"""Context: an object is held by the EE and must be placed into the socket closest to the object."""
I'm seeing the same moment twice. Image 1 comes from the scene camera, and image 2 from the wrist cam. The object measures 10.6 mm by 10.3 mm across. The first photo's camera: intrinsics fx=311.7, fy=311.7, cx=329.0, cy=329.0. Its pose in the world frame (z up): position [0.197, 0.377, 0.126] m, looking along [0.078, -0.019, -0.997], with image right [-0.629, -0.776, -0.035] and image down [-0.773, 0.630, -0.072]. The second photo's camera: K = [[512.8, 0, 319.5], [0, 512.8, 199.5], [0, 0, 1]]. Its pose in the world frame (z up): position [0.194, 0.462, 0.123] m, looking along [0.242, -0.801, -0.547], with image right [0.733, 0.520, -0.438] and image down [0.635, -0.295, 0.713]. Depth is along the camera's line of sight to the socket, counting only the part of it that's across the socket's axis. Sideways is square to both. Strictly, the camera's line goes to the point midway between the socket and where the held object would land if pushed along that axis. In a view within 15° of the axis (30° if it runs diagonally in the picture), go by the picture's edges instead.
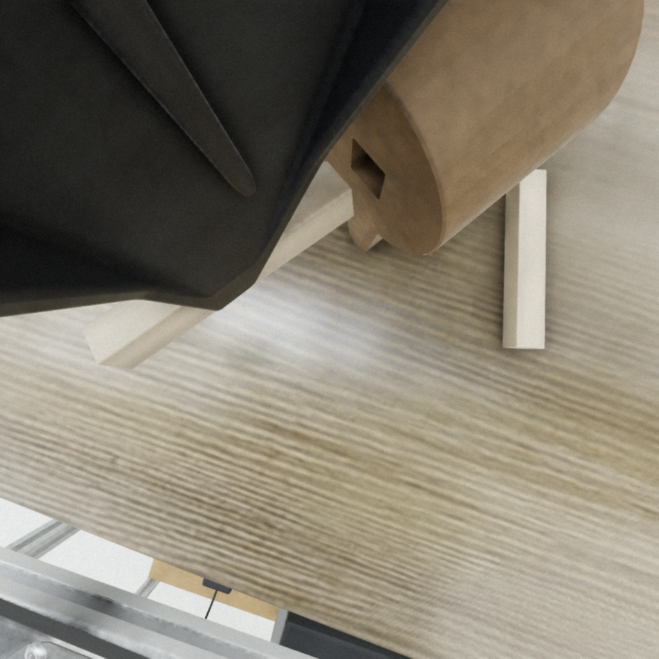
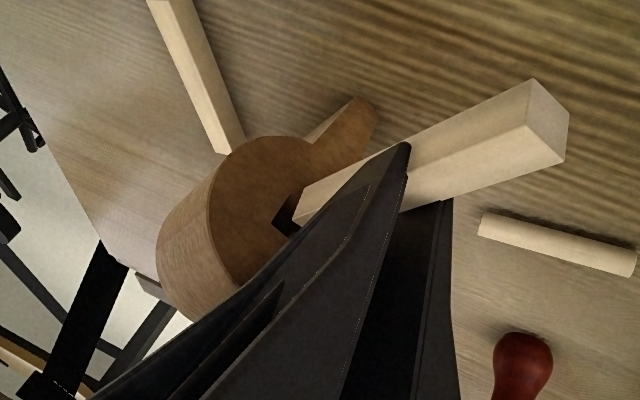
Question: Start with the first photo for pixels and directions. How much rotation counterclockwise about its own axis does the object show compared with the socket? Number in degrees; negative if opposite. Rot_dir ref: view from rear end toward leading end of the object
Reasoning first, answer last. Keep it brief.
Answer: Across its leading end, its midline runs from (329, 175) to (353, 203)
Matched to the socket, that would run from (329, 173) to (353, 205)
So it's rolled about 11° counterclockwise
Answer: +11

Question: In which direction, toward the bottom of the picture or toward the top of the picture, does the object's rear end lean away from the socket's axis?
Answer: Up
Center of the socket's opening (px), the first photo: (366, 170)
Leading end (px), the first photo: (341, 189)
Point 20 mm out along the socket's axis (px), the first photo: (302, 222)
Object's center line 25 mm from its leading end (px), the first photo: (256, 247)
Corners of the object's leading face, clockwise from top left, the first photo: (326, 159), (352, 189), (354, 216), (331, 189)
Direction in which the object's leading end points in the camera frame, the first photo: [0.82, -0.58, 0.03]
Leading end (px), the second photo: (312, 213)
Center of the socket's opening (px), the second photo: (296, 220)
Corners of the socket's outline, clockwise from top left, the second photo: (291, 191), (321, 218), (302, 250), (270, 223)
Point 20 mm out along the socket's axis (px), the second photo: (336, 198)
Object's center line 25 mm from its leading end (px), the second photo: (373, 189)
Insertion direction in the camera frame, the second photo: [-0.52, 0.30, 0.80]
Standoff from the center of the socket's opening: 7.6 mm
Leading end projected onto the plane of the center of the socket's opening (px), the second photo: (298, 220)
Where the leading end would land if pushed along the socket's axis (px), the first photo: (365, 170)

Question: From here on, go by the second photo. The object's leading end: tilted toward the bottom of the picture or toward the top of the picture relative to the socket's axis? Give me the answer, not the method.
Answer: Up

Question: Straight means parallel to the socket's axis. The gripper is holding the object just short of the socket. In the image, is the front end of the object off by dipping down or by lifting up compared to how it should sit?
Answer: up

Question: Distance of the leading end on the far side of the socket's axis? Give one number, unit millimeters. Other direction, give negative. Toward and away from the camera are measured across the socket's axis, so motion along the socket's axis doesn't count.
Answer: +0.6
